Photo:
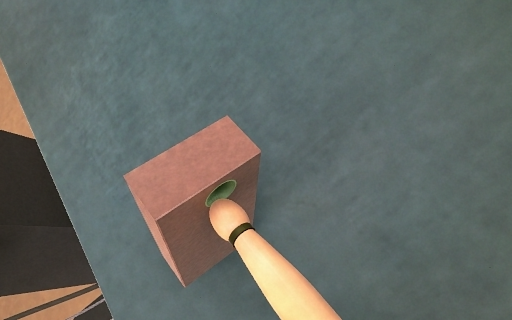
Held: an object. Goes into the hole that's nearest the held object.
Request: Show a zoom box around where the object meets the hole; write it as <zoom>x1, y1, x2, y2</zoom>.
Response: <zoom>150, 170, 300, 320</zoom>
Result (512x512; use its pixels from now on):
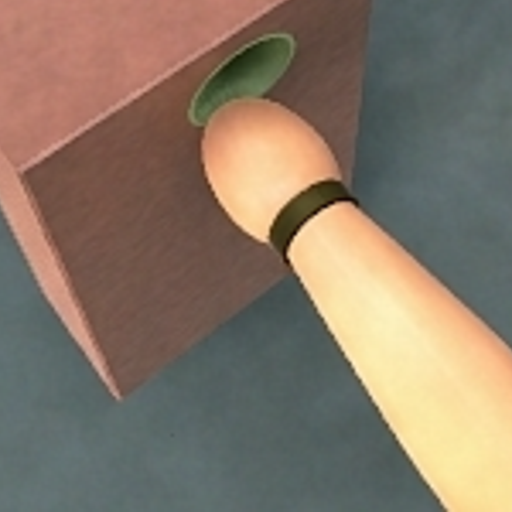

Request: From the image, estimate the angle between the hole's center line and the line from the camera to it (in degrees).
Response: 67.4 deg

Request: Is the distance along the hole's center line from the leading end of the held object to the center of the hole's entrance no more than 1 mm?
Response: Yes

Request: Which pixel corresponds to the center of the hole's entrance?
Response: [243, 80]

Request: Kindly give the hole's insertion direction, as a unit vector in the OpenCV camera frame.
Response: [-0.63, -0.67, 0.39]

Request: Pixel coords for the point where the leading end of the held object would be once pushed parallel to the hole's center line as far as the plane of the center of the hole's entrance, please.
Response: [220, 108]

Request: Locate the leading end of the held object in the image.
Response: [223, 112]

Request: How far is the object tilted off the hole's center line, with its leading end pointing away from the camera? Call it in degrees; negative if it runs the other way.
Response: 10.1

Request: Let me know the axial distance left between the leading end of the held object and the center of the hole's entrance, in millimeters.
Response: 0.7 mm

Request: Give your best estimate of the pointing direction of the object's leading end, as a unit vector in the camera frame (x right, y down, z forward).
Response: [-0.60, -0.59, 0.54]

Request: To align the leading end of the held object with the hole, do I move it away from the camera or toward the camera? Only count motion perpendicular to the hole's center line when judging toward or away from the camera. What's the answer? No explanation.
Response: Toward

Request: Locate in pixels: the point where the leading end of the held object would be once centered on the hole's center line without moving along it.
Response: [246, 84]

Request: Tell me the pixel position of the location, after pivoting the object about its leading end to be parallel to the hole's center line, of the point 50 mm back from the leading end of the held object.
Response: [497, 446]

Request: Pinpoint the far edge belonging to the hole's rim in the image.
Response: [256, 97]
